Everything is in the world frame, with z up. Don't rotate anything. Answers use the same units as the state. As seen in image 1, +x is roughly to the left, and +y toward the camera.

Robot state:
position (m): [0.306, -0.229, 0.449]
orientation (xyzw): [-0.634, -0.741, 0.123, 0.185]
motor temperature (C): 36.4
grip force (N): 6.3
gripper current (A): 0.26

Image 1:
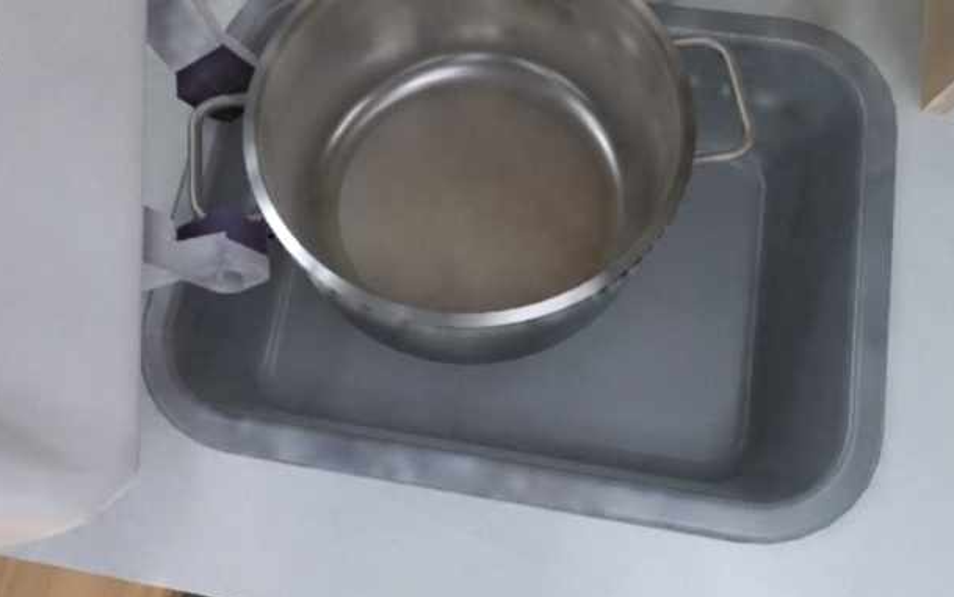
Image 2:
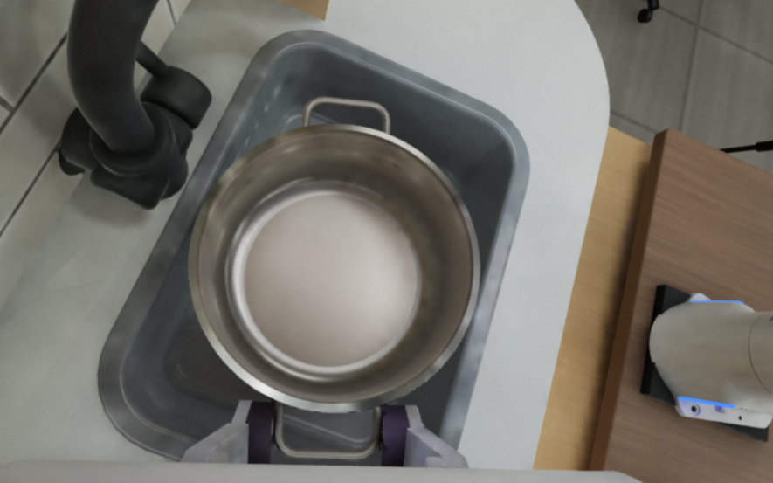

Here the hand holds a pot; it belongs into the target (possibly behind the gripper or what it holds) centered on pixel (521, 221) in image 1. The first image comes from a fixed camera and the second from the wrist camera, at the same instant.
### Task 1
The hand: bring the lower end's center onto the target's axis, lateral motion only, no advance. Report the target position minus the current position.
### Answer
[-0.017, 0.005, 0.000]

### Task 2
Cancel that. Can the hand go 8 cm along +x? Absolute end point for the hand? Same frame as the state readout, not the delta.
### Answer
[0.386, -0.229, 0.449]
